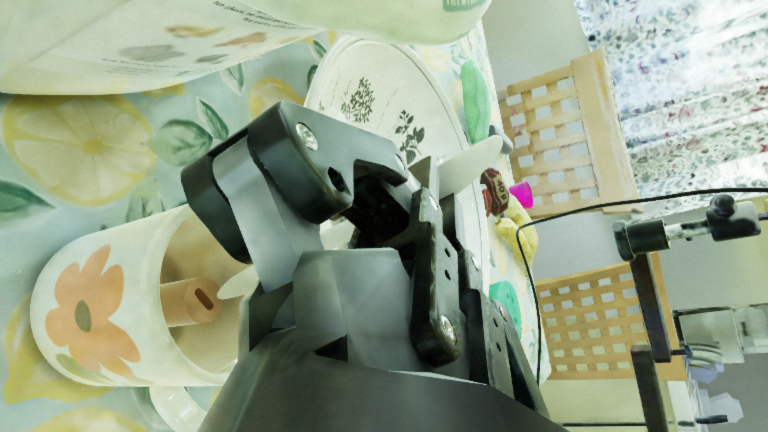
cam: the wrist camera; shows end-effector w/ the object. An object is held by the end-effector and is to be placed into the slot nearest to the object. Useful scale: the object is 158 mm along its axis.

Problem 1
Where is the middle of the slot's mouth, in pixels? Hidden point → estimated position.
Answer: [204, 299]
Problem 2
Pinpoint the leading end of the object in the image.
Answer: [218, 296]
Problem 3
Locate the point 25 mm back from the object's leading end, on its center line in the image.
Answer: [253, 278]
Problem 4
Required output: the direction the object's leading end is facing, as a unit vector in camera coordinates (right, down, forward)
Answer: [-0.81, 0.42, 0.41]
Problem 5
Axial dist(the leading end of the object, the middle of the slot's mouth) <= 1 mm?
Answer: no
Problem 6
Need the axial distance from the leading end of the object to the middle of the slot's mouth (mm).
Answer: 10
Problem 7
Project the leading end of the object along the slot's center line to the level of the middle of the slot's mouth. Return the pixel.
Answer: [204, 298]
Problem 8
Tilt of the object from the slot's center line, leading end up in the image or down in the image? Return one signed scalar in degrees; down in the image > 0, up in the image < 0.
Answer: 13
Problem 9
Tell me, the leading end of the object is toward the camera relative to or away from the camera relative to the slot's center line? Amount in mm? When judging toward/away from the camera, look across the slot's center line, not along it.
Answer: 0 mm
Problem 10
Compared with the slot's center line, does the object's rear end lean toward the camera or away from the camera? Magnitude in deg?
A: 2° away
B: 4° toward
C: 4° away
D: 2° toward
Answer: C
